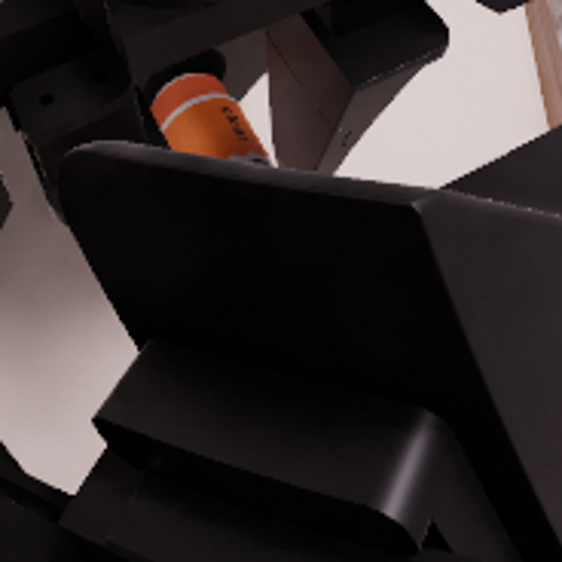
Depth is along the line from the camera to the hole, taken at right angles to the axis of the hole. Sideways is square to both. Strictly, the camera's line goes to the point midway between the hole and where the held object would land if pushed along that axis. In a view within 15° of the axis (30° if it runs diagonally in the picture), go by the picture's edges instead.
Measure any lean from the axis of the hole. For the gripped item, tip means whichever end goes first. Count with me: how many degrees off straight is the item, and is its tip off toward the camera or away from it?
6.2 degrees, away from the camera.

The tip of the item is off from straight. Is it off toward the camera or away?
away

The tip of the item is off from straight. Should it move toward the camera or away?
toward

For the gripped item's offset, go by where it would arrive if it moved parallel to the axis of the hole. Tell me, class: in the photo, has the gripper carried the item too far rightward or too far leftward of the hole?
It has carried it too far leftward.

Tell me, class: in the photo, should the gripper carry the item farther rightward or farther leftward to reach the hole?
It should carry it farther rightward.

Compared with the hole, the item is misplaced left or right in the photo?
Left
